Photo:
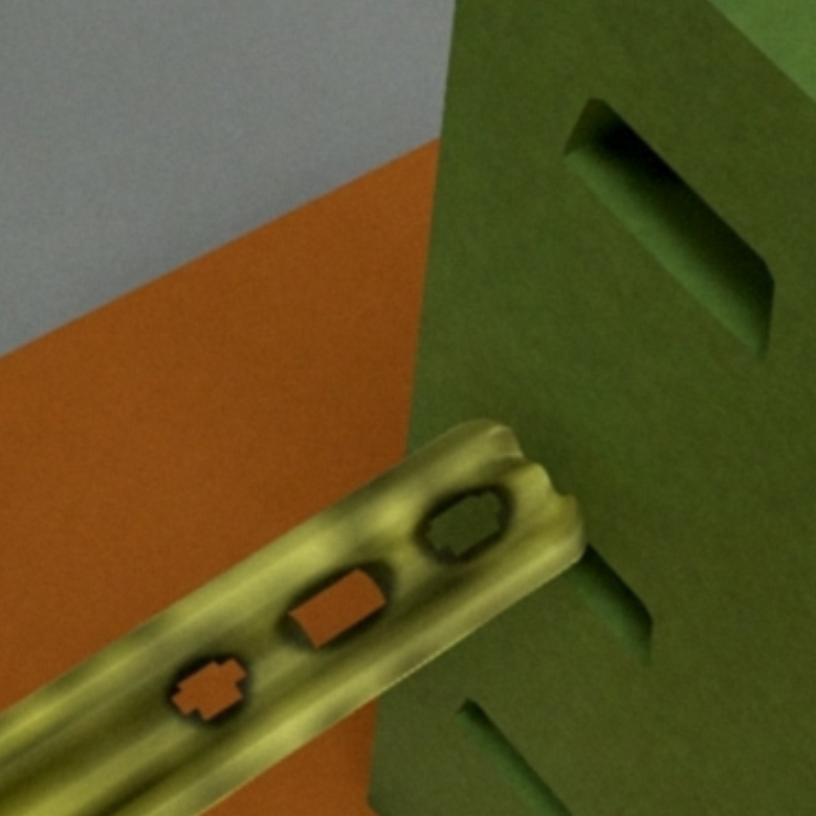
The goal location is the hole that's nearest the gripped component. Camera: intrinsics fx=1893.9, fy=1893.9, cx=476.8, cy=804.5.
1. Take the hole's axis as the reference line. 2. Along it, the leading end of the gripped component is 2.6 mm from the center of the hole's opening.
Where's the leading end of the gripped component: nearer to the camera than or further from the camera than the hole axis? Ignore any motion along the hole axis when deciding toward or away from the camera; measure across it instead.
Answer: Nearer

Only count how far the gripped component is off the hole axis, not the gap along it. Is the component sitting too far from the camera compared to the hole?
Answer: No

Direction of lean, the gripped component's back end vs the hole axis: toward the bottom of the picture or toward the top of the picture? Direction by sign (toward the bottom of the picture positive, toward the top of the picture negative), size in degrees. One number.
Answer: 1.1

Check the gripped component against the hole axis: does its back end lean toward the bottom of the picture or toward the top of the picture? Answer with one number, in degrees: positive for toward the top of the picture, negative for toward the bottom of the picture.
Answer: -1.1

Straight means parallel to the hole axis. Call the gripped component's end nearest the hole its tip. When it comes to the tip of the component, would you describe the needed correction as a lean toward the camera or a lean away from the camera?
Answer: Away

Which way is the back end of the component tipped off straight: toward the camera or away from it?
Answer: The back end is tipped away from the camera.

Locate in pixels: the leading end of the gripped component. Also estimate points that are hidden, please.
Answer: x=541, y=470

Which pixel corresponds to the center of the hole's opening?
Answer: x=577, y=562

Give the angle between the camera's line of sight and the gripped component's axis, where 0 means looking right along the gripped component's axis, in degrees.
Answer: 65.6°

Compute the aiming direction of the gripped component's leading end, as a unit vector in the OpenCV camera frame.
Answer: [0.78, -0.55, 0.30]

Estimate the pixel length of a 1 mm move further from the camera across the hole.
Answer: 5.8

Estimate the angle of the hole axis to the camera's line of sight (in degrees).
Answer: 64.2°

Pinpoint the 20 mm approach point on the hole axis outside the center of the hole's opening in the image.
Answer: x=364, y=698

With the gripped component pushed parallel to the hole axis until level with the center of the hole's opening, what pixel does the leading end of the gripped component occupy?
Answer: x=570, y=453

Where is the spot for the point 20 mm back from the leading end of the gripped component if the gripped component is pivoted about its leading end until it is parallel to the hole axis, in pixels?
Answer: x=312, y=612
